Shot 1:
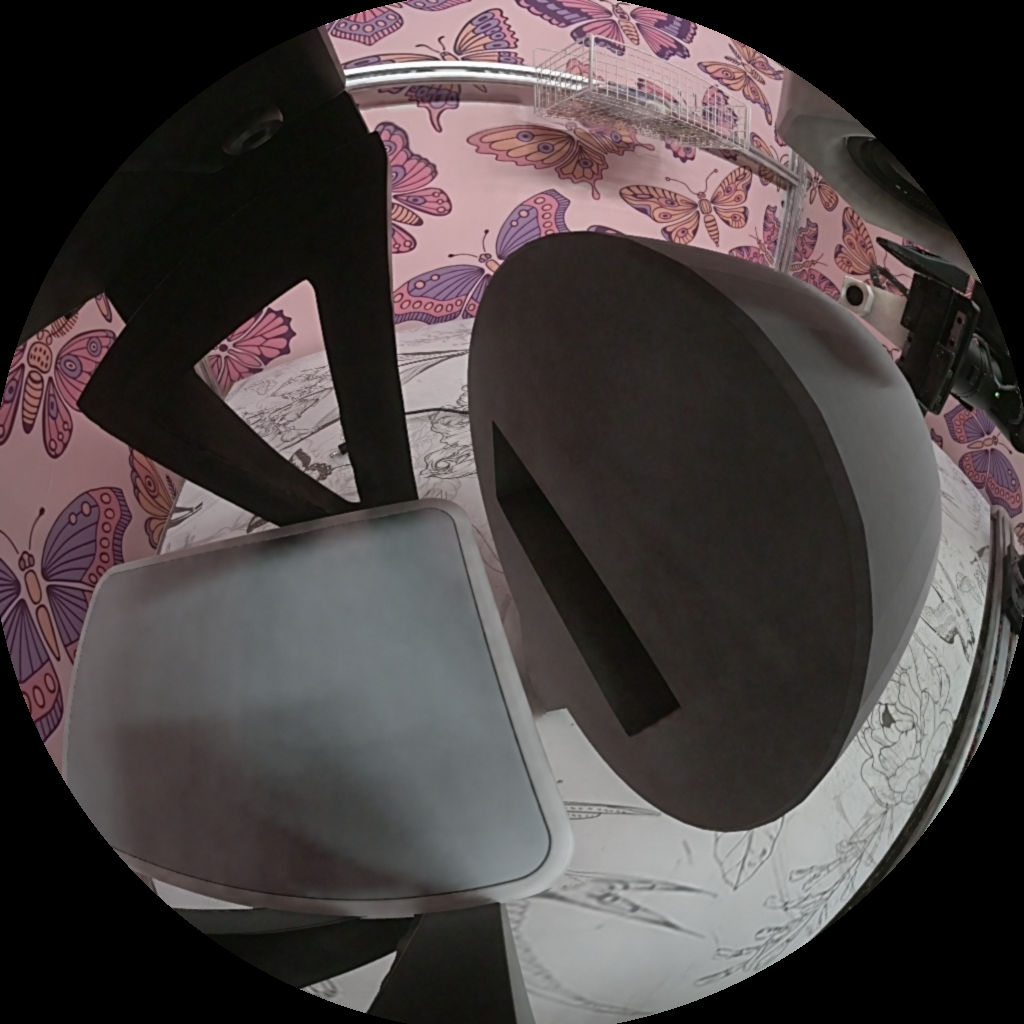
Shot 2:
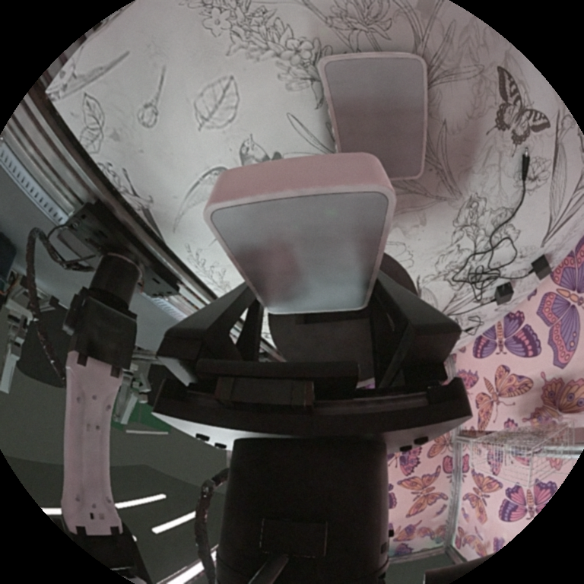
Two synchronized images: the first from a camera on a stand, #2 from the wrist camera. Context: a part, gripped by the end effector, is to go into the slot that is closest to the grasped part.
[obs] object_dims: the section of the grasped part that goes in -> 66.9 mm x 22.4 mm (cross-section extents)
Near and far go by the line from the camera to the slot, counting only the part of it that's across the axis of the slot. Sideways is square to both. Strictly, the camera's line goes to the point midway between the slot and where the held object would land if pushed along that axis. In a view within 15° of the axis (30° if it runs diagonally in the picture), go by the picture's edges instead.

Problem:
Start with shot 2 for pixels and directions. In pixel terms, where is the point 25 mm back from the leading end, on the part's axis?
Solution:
(313, 280)
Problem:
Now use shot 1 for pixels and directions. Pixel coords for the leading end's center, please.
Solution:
(509, 673)
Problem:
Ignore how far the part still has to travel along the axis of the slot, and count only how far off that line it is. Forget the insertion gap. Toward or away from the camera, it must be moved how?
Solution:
Away from the camera
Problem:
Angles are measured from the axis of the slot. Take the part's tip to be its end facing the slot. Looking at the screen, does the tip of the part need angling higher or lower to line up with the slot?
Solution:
Higher
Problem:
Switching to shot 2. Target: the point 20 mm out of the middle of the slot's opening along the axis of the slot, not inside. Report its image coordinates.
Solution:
(340, 290)
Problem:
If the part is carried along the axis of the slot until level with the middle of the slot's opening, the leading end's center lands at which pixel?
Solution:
(320, 308)
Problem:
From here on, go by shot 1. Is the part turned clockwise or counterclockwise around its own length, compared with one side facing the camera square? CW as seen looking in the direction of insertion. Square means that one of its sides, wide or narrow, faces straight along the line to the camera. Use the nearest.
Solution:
counterclockwise
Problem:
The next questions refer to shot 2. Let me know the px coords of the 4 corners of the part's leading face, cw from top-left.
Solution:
(274, 286), (358, 281), (361, 309), (272, 314)
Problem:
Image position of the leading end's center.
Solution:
(316, 297)
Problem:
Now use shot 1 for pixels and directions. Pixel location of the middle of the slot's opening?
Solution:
(557, 569)
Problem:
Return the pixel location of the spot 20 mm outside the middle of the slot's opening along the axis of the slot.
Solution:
(463, 603)
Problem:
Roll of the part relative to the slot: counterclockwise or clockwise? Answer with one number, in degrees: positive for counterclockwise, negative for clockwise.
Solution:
0
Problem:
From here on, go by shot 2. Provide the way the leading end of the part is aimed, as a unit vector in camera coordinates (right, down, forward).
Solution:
[0.17, 0.44, 0.88]
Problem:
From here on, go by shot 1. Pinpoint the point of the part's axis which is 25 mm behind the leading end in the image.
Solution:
(362, 702)
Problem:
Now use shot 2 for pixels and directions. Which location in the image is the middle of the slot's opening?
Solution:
(342, 303)
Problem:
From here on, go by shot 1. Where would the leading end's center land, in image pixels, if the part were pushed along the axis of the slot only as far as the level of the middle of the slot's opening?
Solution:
(601, 633)
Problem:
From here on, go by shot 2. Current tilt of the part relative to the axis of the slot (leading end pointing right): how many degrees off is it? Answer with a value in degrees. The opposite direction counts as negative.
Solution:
-5
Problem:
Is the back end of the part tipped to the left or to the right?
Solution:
right
